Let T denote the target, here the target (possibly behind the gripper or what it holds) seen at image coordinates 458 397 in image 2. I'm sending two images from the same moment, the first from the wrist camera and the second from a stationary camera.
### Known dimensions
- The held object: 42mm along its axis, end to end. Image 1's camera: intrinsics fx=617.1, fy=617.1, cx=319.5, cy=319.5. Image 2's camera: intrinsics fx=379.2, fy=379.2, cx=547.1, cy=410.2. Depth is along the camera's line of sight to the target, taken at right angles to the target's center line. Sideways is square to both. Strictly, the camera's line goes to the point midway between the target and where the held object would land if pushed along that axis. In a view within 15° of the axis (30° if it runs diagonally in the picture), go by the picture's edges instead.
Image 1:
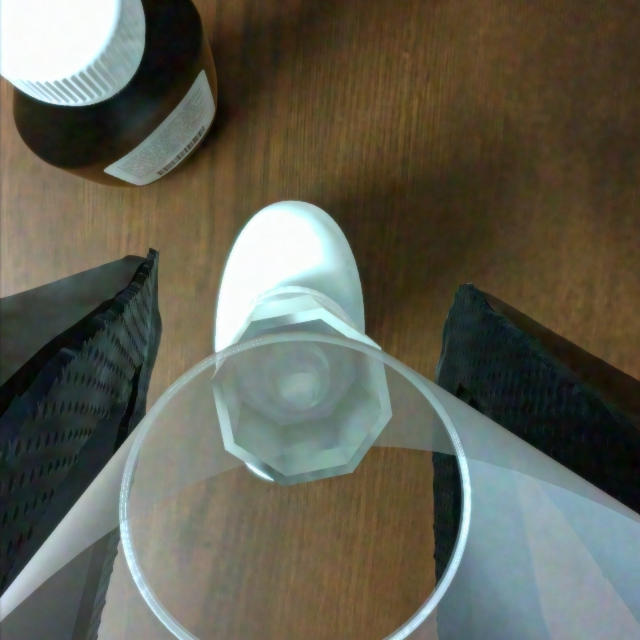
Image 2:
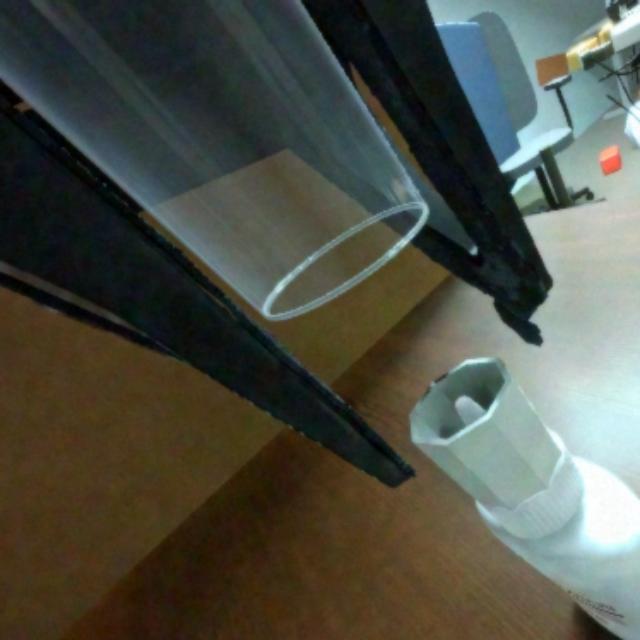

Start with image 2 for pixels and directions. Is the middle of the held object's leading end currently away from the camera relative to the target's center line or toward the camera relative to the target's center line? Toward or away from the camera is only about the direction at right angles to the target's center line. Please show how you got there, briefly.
Image 2: leading end at [347, 258], target at [458, 397]
Image 1: leading end at [299, 506], target at [303, 398]
Let g be the gap along the axis, d the offset away from image 2's camera, and s the offset to the right in image 2
s ≈ 1.1 mm
In image 2 it looks 28.5 mm out along the axis: 0.86 g + 0.52 d = 28.5
In image 1 it looks 9.1 mm out along the axis: 0.24 g + 0.79 d - 0.56 s = 9.1
Solving: g = 31.5 mm, d = 2.7 mm
So: Away
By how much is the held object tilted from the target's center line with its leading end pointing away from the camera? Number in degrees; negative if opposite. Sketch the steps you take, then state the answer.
If it were straight, the held object would be seen about 82° from end-on
It's seen about 79° from end-on
Its back end leans 82 - 79 = 3° toward the camera, so its leading end points away from the camera
So: 3
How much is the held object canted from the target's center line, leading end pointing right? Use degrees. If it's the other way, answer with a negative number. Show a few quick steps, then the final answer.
Leading end at [347, 258]
20 mm back along its center line: [230, 116]
If it were straight, that would be at [230, 118]
The difference has a component of 1.4 px right
At about 8.02 px/mm, that's 1.4 / 8.02 = 0.2 mm
Its back end leans asin(0.2 / 20) = 1° that way, so its leading end points left
So: -1
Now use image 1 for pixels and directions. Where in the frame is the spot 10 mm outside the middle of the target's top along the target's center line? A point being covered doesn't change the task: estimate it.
[307, 417]
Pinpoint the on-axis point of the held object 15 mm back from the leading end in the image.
[314, 591]
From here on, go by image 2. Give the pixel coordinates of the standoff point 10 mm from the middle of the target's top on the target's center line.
[429, 363]
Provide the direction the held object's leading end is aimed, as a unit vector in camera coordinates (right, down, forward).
[0.38, 0.62, 0.68]
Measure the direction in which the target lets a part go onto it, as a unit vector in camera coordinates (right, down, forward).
[0.41, 0.64, 0.65]
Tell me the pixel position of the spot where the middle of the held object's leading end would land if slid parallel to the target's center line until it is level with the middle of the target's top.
[458, 389]
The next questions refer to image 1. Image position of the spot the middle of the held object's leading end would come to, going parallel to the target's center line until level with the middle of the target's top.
[288, 413]
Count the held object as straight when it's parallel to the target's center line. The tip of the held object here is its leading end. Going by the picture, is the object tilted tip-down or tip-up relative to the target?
tip-down
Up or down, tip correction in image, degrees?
Up 3°
